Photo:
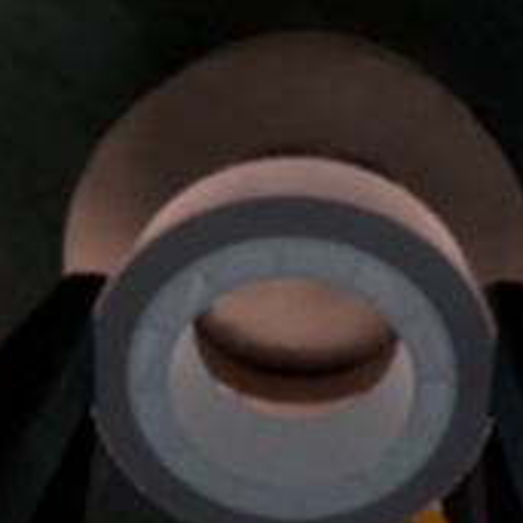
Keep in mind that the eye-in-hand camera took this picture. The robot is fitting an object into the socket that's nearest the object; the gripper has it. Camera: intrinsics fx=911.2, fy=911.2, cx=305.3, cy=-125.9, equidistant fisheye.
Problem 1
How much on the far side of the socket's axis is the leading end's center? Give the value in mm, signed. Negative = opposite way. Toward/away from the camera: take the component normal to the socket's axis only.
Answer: -6.1
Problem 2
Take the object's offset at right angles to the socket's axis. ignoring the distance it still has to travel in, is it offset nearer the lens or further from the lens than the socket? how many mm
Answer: nearer the lens, 6.1 mm
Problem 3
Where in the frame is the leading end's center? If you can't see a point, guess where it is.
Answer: (296, 328)
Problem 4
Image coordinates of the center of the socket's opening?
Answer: (297, 281)
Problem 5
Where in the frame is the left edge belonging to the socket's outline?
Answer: (155, 265)
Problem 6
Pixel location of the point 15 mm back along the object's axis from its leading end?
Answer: (291, 379)
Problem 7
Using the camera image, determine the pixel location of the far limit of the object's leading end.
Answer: (281, 476)
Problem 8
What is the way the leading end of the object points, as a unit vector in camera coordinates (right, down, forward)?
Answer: [0.02, 0.11, 0.99]
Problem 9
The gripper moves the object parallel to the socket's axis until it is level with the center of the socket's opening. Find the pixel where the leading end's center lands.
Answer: (303, 246)
